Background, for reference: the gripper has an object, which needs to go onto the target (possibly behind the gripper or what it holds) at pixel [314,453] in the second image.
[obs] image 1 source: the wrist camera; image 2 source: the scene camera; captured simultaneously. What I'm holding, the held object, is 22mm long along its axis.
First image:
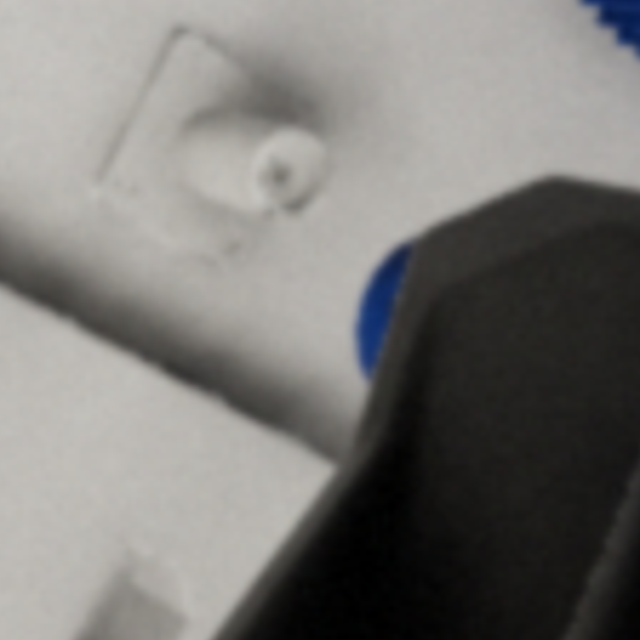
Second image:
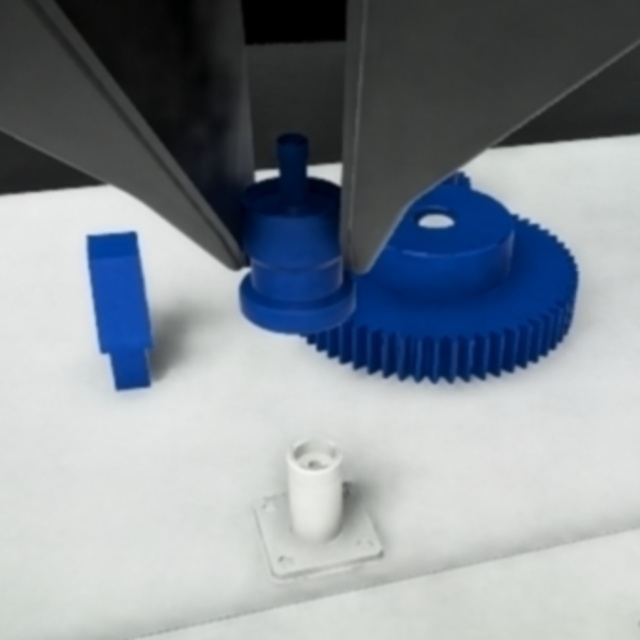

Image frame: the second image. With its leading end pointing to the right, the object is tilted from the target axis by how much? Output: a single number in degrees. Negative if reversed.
0
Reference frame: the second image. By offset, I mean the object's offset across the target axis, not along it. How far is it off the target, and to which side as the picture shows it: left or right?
1.6 mm to the left
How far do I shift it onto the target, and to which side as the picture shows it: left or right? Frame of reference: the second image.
1.6 mm to the right
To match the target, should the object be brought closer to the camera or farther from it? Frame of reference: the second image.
Farther
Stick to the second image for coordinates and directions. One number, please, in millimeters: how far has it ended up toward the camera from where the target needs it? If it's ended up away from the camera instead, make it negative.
+9.8 mm
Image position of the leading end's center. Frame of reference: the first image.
[430, 323]
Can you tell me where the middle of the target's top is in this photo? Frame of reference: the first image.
[295, 175]
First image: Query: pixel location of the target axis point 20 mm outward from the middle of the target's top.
[425, 210]
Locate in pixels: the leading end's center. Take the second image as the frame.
[298, 306]
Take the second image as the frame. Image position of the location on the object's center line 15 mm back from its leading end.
[294, 193]
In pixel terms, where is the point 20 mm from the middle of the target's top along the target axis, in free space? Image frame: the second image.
[311, 344]
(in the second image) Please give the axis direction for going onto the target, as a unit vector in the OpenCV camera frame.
[-0.04, 0.80, 0.60]
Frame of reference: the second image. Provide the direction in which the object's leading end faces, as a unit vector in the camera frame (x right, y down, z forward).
[-0.03, 0.82, 0.57]
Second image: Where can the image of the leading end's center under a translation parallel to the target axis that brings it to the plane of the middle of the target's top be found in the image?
[304, 498]
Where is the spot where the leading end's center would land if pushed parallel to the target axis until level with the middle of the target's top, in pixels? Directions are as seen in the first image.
[216, 251]
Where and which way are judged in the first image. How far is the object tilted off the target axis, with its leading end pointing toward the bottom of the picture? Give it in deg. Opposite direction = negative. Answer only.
2
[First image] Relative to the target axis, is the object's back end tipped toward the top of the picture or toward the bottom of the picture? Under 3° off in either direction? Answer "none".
none
